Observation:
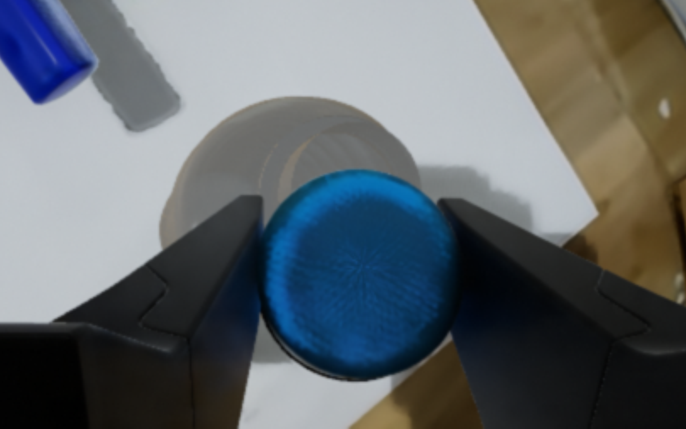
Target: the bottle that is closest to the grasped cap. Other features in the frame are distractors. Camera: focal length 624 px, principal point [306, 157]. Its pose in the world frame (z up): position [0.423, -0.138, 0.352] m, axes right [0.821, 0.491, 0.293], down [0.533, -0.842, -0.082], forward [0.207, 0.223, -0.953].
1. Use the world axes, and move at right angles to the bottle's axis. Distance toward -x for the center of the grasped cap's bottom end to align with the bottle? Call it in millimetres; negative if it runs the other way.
4

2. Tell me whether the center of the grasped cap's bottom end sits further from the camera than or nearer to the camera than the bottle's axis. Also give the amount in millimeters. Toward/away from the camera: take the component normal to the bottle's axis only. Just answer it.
nearer, 3 mm

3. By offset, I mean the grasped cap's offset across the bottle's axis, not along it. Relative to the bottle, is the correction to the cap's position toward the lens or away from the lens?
Away from the lens

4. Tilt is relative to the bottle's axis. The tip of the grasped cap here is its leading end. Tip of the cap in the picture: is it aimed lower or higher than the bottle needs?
lower

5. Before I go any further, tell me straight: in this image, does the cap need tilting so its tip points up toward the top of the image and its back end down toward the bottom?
Yes

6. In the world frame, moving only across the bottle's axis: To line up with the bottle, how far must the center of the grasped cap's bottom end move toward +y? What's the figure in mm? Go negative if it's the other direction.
16

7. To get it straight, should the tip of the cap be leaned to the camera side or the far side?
Lean it 15.2° to the camera side.

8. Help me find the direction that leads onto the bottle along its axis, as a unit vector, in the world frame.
[0.00, 0.00, -1.00]

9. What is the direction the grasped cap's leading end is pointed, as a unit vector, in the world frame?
[0.33, -0.10, -0.94]

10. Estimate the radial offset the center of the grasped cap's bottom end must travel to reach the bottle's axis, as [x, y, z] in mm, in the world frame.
[-4.0, 16.3, 0.0]

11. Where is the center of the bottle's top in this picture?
[358, 190]

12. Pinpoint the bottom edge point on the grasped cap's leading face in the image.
[344, 382]

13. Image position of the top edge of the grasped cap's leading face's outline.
[355, 192]

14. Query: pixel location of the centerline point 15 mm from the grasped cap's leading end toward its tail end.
[362, 267]

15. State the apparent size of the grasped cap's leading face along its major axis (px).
192 px

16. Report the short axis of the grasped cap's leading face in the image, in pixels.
184 px

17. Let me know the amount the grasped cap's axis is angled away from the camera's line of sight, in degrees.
10.8°

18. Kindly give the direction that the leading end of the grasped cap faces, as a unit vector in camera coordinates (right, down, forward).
[-0.05, 0.33, 0.94]

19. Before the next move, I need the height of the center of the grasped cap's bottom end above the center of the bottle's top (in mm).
8 mm

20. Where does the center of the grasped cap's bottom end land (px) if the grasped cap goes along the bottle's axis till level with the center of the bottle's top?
[334, 277]
